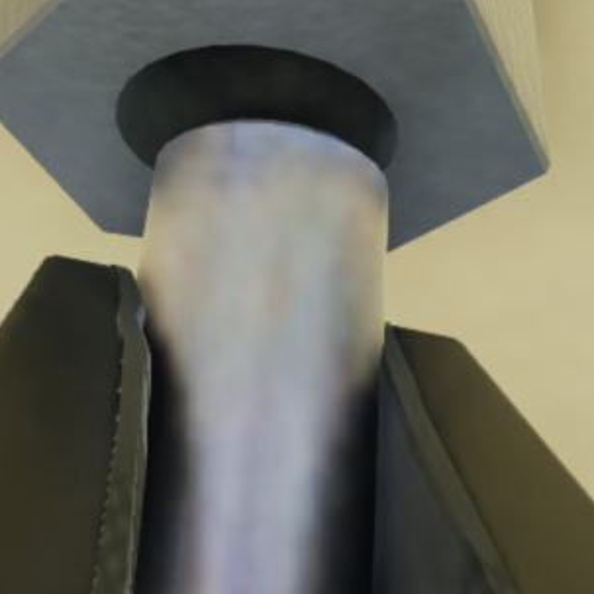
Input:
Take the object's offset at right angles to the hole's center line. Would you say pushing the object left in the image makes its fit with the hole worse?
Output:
No
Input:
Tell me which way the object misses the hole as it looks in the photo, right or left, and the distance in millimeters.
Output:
Right, 1.0 millimeters
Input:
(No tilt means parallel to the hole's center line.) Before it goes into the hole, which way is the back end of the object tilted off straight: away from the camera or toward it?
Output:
The back end is tilted 4° away from the camera.
